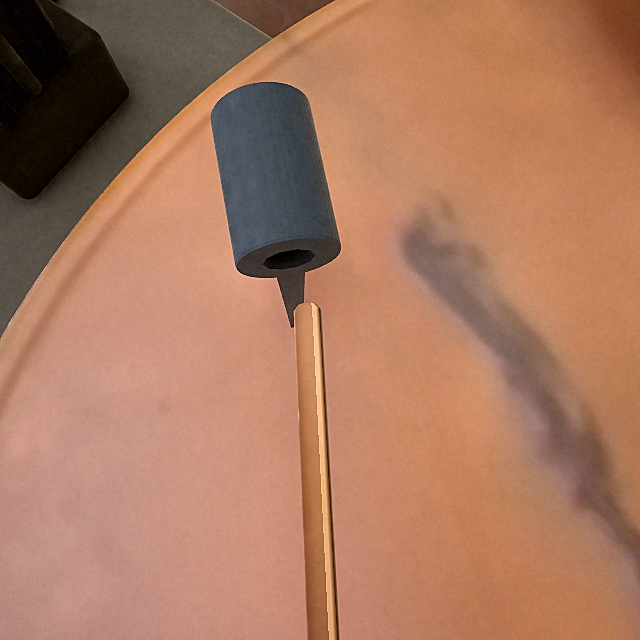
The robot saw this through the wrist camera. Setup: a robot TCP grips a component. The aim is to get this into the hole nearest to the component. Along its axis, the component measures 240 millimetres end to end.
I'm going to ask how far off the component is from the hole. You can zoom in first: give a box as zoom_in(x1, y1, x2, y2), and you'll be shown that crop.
zoom_in(170, 200, 420, 450)
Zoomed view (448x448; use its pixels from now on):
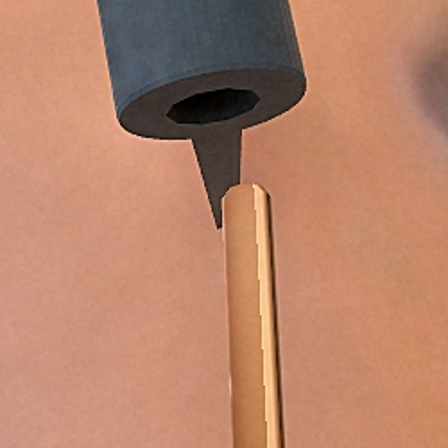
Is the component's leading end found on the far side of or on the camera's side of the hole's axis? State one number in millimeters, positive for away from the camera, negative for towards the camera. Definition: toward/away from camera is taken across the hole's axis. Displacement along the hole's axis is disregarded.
7
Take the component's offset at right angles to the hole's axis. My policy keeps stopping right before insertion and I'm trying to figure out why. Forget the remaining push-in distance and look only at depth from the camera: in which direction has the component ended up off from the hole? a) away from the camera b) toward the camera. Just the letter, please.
a
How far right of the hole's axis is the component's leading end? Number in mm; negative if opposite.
2
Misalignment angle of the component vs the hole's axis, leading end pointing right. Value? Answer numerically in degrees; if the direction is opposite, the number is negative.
8
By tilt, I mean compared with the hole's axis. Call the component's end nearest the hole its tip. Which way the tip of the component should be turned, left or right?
It should be turned to the left.
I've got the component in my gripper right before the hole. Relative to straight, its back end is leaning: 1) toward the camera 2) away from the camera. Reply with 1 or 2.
1
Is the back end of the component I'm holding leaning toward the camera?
Yes.
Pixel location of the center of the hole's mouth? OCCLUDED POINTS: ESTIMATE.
x=213, y=107
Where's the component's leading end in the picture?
x=246, y=190
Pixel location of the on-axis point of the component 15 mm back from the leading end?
x=252, y=317
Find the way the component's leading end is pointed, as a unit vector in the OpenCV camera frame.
[-0.05, -0.95, 0.32]
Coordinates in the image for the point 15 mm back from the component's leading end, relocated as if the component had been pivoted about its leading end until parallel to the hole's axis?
x=271, y=317
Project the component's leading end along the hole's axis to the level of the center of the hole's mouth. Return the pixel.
x=232, y=123
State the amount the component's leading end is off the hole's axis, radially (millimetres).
7
